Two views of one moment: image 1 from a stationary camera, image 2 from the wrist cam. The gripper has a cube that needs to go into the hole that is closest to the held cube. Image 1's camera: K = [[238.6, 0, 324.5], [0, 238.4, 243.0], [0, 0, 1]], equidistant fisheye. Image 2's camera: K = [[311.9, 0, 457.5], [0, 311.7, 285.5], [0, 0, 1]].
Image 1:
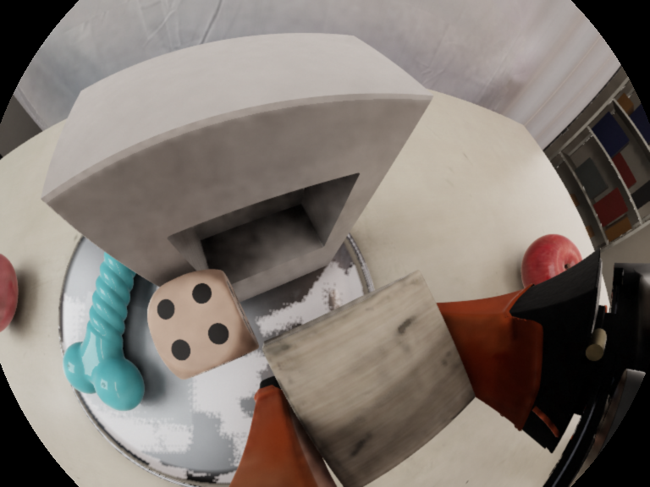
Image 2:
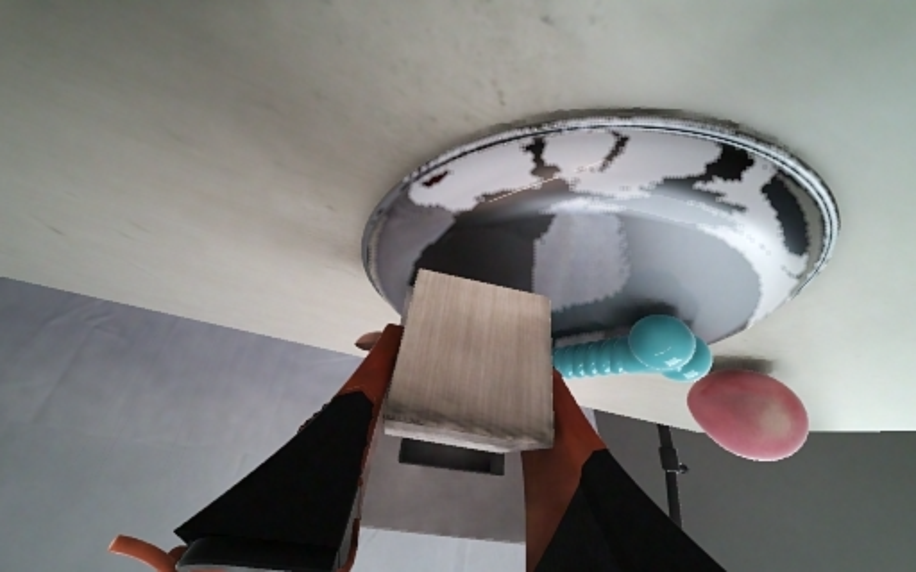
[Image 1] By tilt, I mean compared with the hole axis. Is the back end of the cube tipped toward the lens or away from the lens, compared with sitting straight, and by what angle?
Away from the lens, 3°

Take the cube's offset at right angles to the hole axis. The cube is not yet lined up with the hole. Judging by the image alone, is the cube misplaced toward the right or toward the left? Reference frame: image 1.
Toward the right

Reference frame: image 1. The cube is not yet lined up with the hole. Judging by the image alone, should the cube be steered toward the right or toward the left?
Toward the left

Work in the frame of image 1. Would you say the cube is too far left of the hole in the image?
No

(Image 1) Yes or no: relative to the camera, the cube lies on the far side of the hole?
Yes
